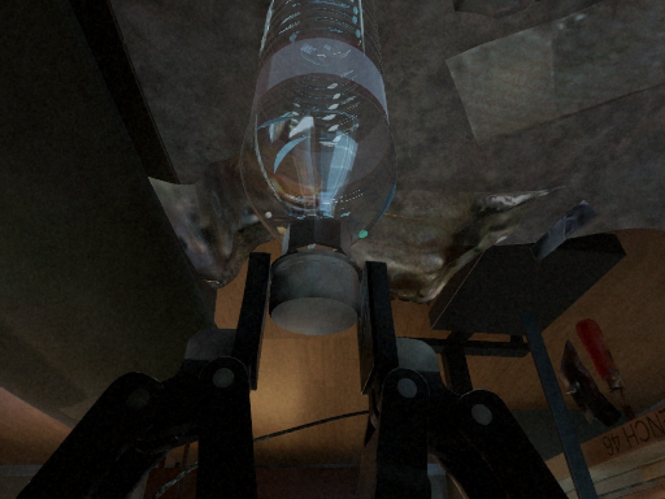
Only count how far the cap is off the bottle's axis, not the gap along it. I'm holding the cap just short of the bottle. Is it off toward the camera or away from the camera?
It's off toward the camera.

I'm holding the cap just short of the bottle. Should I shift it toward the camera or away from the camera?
I should shift it away from the camera.

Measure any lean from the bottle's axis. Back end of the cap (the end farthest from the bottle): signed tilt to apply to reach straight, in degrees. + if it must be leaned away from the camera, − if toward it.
-4°

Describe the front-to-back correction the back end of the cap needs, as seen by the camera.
Leaning toward the camera
